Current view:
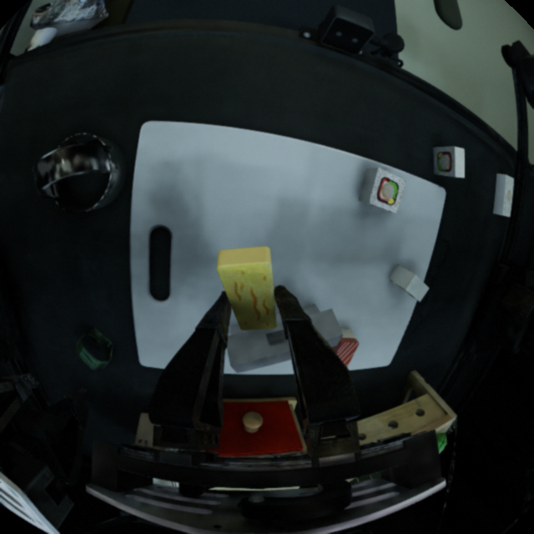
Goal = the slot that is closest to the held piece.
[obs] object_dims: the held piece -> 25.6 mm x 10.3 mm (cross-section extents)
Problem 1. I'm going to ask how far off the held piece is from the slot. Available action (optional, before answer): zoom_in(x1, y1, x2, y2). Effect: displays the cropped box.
zoom_in(200, 240, 360, 400)
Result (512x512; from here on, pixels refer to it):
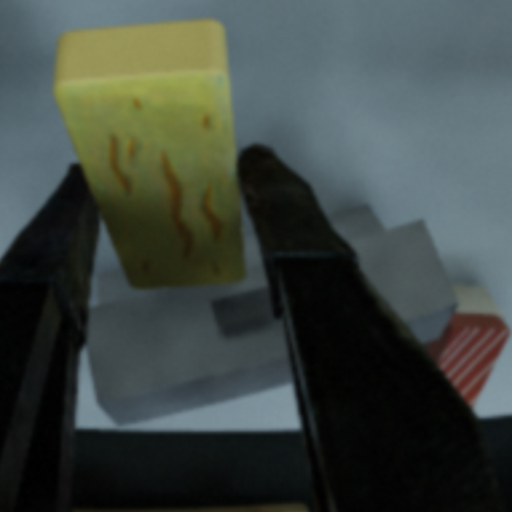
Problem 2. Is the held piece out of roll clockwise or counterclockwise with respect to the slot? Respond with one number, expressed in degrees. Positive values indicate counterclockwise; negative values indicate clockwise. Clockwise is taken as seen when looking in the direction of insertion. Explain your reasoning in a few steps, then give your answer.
Across its leading end, its midline runs from [132, 269] to [243, 262]
Matched to the slot, that would run from [133, 279] to [241, 252]
So it's rolled about 11° clockwise
Answer: -11
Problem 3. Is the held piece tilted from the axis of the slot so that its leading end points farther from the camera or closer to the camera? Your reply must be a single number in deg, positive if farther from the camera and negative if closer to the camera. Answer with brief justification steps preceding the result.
Leading end at [187, 266]
50 mm back along its center line: [159, 146]
If it were straight, that would be at [157, 149]
The difference has a component of 3.0 px farther from the camera
At about 4.99 px/mm, that's 3.0 / 4.99 = 0.6 mm
Its back end leans asin(0.6 / 50) = 1° that way, so its leading end points closer to the camera
Answer: -1
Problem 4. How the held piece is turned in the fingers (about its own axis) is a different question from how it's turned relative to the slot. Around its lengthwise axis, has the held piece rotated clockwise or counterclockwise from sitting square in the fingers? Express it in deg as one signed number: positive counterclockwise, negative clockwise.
1
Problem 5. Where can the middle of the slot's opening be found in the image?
[265, 307]
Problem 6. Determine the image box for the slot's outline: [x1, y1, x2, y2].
[210, 275, 320, 339]
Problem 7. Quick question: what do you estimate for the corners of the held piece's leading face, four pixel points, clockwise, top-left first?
[132, 249], [242, 241], [245, 283], [132, 290]
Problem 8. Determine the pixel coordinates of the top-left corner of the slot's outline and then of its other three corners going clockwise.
[210, 301], [307, 275], [320, 312], [220, 339]
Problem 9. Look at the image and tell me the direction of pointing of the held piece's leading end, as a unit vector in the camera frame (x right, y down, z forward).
[0.07, 0.60, 0.80]
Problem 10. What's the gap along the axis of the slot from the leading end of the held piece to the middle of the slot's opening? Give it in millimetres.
32.1 mm
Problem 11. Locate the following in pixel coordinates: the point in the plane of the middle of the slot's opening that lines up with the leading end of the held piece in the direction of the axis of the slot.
[200, 314]
